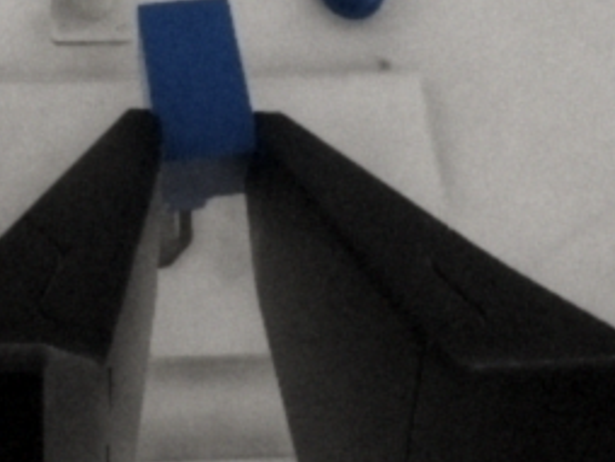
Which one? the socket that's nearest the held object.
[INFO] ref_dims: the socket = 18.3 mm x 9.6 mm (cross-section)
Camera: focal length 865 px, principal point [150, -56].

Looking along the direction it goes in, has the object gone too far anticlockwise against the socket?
Yes

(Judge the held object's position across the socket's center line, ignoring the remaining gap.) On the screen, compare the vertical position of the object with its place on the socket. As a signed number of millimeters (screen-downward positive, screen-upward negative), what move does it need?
-1 mm

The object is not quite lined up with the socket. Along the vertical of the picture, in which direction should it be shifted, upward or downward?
Upward

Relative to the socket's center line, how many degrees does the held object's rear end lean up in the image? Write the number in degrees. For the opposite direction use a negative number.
1

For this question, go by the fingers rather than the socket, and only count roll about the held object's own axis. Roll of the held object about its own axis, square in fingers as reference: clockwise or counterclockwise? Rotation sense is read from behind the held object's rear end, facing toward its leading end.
Counterclockwise
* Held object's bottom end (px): [185, 150]
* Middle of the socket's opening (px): [151, 202]
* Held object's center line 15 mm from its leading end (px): [190, 112]
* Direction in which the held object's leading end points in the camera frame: [-0.01, 0.54, 0.84]

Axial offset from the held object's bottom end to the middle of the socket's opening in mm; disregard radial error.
Hard to tell from nearly end-on: roughly 26 to 43 mm. A side view would help.
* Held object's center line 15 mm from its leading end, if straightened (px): [192, 114]
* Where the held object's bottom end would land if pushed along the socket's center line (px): [174, 209]
